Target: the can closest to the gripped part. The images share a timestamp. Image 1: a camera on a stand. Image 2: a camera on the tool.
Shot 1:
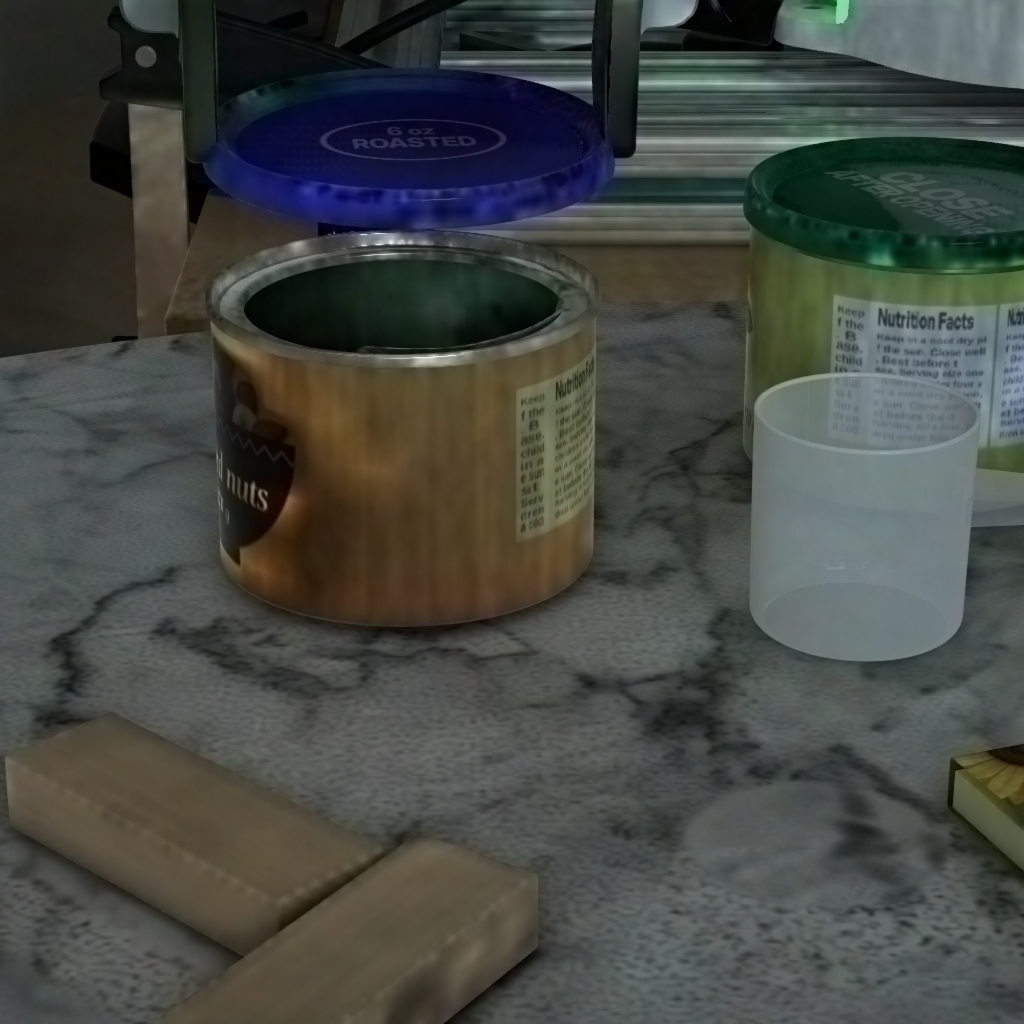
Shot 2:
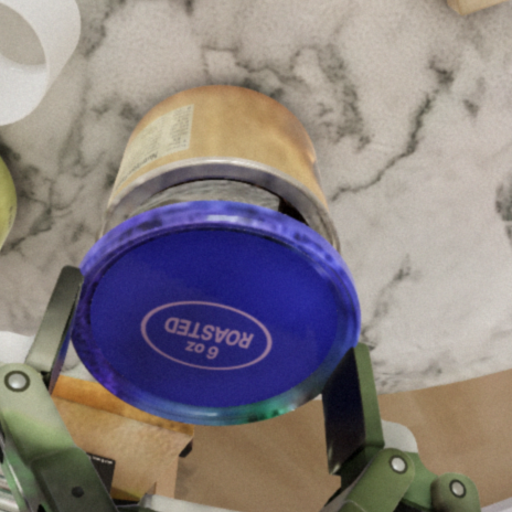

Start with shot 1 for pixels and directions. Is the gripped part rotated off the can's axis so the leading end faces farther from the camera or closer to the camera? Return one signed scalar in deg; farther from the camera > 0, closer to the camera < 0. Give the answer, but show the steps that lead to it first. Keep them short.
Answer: If it were straight, the gripped part would be seen about 74° from end-on
It's seen about 72° from end-on
Its rear end leans 74 - 72 = 2° closer to the camera, so its leading end points farther from the camera
So: 2

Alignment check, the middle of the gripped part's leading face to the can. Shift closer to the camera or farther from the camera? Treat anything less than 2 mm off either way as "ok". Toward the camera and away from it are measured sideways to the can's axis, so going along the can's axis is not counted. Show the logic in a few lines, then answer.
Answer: Shot 1: leading end at (409, 160), can at (403, 288)
Shot 2: leading end at (213, 322), can at (216, 268)
Let g be the gap along the axis, d the offset away from shot 1's camera, and s the offset to the right in shot 1
s ≈ 1.7 mm
In shot 1 it looks 26.8 mm out along the axis: 0.95 g + 0.32 d = 26.8
In shot 2 it looks 16.2 mm out along the axis: 0.66 g + 0.71 d - 0.25 s = 16.2
Solving: g = 29.6 mm, d = -4.1 mm
So: Farther

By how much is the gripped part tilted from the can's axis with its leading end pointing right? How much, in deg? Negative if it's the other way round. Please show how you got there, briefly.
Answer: Leading end at (409, 160)
10 mm back along its center line: (409, 115)
If it were straight, that would be at (408, 114)
The difference has a component of 0.9 px right
At about 4.78 px/mm, that's 0.9 / 4.78 = 0.2 mm
Its rear end leans asin(0.2 / 10) = 1° that way, so its leading end points left
So: -1
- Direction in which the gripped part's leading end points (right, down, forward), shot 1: [-0.02, 0.90, 0.43]
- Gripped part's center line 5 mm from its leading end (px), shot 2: (212, 334)
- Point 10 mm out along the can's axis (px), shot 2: (215, 288)
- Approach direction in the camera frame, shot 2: [0.09, -0.55, 0.83]
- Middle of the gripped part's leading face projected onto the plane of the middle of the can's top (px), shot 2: (216, 259)
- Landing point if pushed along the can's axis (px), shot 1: (411, 293)

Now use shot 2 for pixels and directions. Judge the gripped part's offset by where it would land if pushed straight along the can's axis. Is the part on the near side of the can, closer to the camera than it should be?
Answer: Yes
